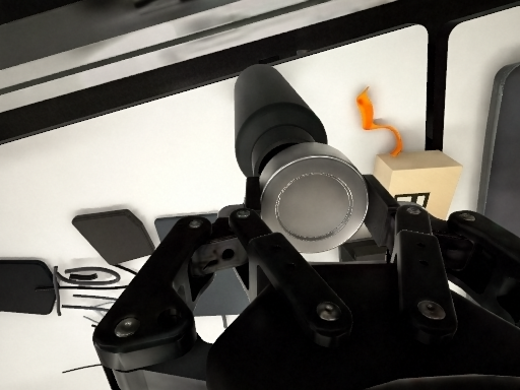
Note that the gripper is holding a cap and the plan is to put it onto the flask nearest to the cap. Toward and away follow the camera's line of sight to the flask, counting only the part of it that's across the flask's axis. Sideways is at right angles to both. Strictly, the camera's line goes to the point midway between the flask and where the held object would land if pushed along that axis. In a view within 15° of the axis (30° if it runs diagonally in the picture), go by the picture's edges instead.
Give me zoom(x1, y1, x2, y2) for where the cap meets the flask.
zoom(220, 100, 410, 290)
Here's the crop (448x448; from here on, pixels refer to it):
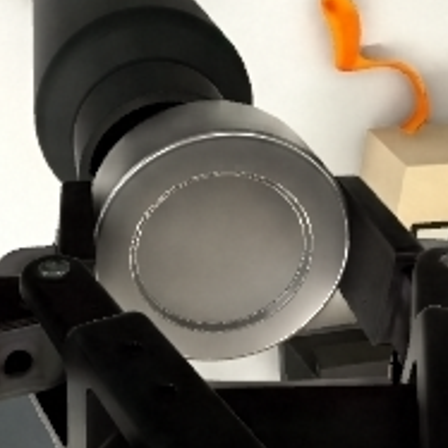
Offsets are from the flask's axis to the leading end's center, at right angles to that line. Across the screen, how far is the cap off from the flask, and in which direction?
5.6 mm to the right
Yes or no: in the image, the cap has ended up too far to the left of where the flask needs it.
No
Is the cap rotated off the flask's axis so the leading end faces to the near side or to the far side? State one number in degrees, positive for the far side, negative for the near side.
+5.4
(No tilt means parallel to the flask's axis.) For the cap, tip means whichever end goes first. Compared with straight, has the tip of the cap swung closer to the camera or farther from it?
farther
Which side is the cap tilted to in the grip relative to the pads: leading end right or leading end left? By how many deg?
0.1 degrees right
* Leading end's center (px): (204, 213)
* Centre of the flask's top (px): (165, 174)
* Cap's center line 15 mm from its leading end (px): (215, 241)
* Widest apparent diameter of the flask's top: 177 px
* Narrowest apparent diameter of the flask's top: 154 px
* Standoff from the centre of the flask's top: 28.8 mm
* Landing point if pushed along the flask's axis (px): (182, 162)
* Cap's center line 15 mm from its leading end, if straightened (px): (218, 246)
